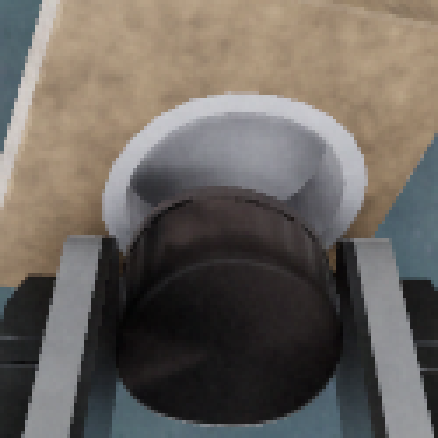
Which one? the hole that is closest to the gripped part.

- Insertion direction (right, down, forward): [-0.13, -0.61, 0.79]
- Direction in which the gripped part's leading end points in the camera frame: [0.00, -0.39, 0.92]
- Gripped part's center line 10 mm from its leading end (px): (225, 318)
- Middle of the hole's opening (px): (233, 198)
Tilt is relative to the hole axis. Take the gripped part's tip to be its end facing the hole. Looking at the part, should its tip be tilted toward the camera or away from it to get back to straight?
toward
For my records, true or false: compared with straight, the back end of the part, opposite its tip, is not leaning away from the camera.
True
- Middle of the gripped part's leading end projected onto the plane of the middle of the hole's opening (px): (219, 249)
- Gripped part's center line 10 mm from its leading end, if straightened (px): (234, 331)
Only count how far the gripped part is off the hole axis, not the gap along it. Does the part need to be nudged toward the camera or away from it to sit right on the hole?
Toward it
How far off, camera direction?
10 mm too far from the camera.
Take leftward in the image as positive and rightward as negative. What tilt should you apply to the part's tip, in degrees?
5°
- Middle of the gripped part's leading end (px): (223, 275)
